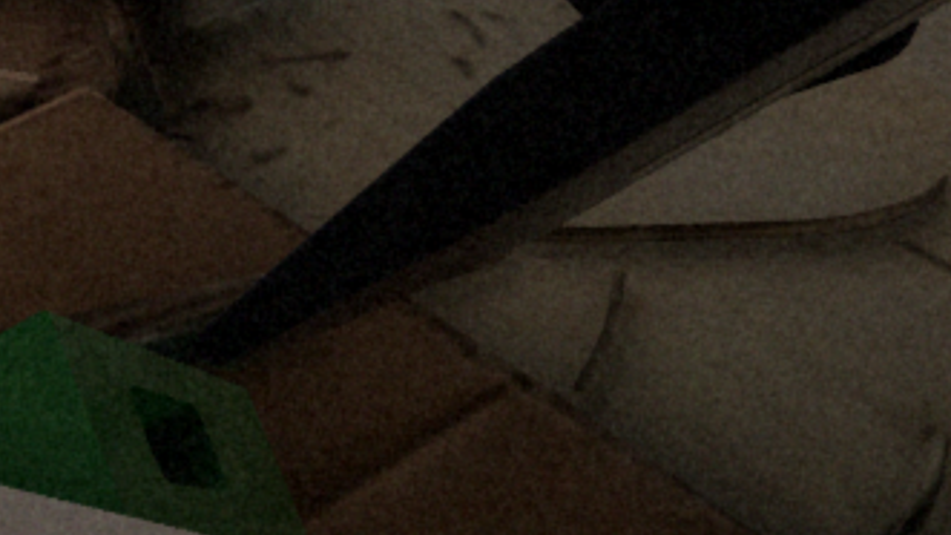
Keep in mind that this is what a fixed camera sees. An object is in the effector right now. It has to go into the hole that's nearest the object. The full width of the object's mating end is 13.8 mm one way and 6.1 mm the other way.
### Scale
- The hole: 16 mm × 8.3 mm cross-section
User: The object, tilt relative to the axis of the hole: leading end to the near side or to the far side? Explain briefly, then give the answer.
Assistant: If it were straight, the object would be seen about 76° from end-on
It's seen about 82° from end-on
Its tail end leans 82 - 76 = 6° to the far side, so its leading end points to the near side
=> near side
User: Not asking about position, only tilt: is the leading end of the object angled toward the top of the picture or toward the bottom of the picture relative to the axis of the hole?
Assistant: down
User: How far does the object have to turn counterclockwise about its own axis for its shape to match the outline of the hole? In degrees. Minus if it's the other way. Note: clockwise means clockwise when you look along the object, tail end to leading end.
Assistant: -6
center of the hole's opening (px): (181, 440)
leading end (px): (208, 358)
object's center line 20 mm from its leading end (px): (440, 213)
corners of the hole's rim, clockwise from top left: (125, 382), (196, 404), (231, 491), (164, 482)
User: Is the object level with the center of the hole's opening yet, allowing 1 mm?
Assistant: no
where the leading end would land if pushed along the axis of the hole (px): (157, 384)
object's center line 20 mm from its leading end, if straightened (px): (452, 234)
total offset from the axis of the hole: 5.0 mm
